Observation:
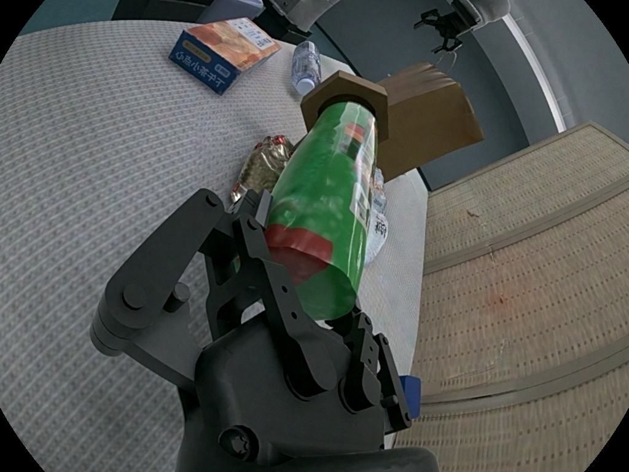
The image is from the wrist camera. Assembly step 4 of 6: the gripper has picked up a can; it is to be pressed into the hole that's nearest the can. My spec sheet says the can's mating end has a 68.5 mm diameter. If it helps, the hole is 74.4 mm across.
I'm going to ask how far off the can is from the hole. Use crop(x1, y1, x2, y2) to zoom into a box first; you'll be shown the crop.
crop(190, 80, 510, 400)
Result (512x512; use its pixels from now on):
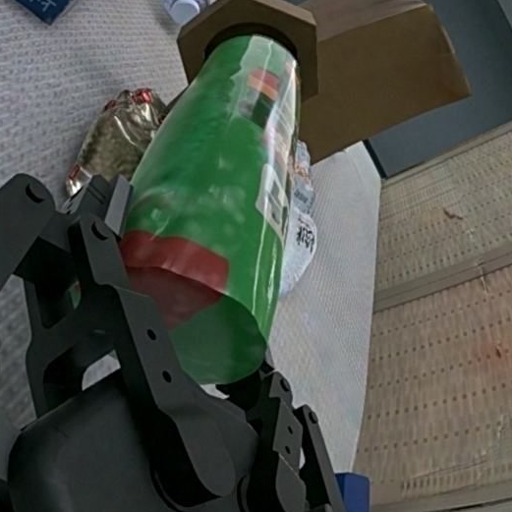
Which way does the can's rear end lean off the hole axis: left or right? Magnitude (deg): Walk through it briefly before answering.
Leading end at (252, 80)
50 mm back along its center line: (241, 110)
If it were straight, that would be at (252, 121)
The difference has a component of 11.6 px left
At about 1.68 px/mm, that's 11.6 / 1.68 = 6.9 mm
Its rear end leans asin(6.9 / 50) = 8° that way, so its leading end points right
Answer: 8° left
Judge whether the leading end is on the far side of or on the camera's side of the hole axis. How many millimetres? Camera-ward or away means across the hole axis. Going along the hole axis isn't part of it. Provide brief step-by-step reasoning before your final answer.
Leading end at (252, 80), hole at (251, 66)
Gap along the axis ≈ 27.5 mm
Pushed straight in, it lands at (251, 62)
Its miss has a component of 3.8 px towards the camera
Scale that way ≈ 1.14 px/mm
Offset = 3.8 / 1.14 = 3.3 mm
Answer: 3.3 mm to the camera's side
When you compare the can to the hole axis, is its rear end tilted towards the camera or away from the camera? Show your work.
Leading end at (252, 80)
50 mm back along its center line: (241, 110)
If it were straight, that would be at (252, 121)
The difference has a component of 9.3 px towards the camera
At about 1.35 px/mm, that's 9.3 / 1.35 = 6.9 mm
Its rear end leans asin(6.9 / 50) = 8° that way, so its leading end points away from the camera
Answer: towards
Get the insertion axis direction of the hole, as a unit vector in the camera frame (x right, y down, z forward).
[0.09, -0.81, 0.58]
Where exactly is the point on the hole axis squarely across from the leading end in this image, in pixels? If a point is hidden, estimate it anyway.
(251, 84)
